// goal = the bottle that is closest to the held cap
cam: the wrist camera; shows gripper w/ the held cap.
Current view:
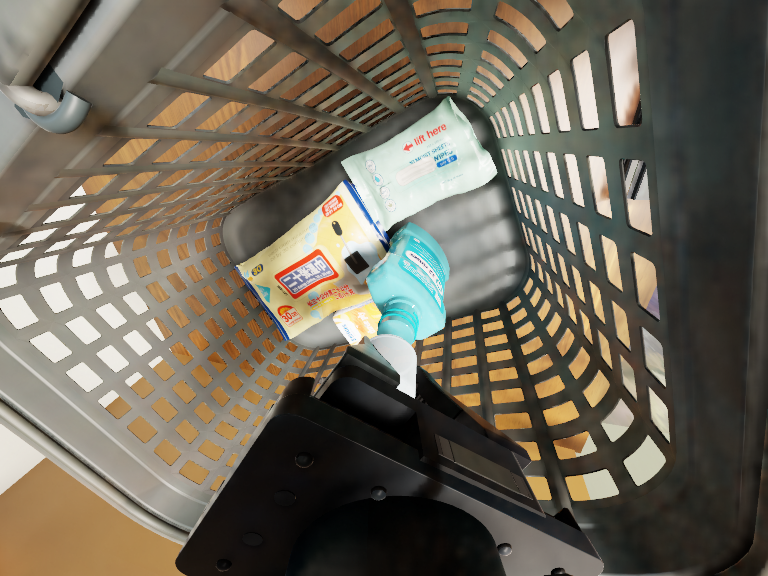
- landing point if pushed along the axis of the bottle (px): (395, 330)
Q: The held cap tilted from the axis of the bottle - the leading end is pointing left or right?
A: left
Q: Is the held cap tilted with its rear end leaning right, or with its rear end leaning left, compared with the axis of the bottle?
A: right
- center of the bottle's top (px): (394, 336)
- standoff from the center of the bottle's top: 24 mm
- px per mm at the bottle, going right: 1.4
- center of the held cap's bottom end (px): (388, 353)
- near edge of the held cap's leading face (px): (394, 335)
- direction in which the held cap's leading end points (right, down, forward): [0.10, -0.49, 0.86]
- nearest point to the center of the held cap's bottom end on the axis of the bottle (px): (387, 360)
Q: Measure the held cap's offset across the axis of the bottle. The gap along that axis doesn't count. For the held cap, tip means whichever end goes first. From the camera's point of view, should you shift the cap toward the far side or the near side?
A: The far side
